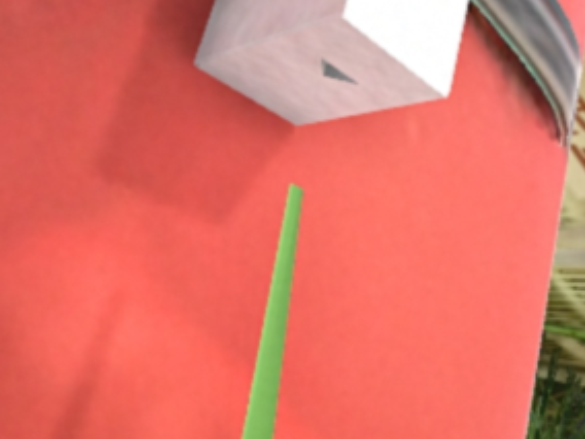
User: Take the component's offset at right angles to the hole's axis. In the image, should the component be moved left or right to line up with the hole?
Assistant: Right
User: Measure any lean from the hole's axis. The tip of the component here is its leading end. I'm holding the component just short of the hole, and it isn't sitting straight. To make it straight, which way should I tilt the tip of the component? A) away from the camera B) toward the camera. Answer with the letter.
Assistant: B
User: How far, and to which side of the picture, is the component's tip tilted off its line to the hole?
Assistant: 5.3° to the left
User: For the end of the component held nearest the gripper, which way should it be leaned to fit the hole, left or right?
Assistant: left
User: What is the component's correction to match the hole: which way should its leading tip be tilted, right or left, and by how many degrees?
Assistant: Right, 5.3 degrees
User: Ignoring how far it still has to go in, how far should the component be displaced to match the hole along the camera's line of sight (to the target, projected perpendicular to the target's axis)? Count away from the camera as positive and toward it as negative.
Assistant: +4 mm
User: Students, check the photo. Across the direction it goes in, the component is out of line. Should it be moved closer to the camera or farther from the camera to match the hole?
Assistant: Farther
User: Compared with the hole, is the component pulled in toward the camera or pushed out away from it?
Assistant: Pulled in
